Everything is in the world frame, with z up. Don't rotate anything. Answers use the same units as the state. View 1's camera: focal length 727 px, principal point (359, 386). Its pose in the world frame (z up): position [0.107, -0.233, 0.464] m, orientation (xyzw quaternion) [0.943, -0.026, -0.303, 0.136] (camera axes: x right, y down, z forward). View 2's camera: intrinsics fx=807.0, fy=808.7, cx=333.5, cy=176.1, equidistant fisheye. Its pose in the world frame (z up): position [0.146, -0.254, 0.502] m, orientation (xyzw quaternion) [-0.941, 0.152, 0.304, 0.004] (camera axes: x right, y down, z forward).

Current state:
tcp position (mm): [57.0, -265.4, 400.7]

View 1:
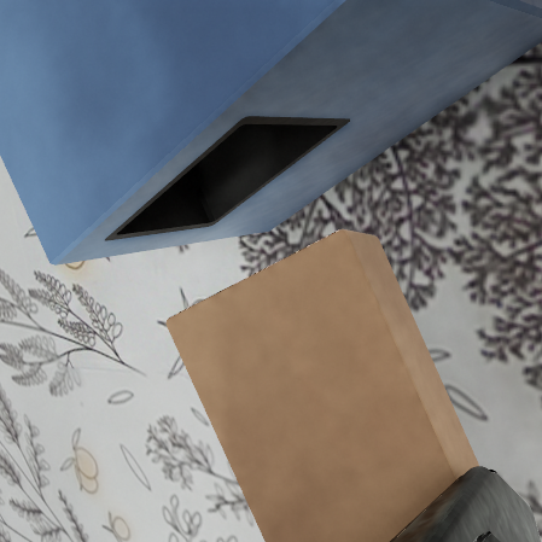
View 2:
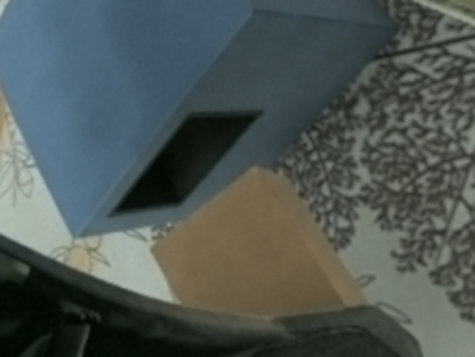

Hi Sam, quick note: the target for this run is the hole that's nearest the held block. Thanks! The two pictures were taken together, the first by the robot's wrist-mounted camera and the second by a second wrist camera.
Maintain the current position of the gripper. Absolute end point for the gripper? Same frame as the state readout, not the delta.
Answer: [57.0, -265.4, 400.7]
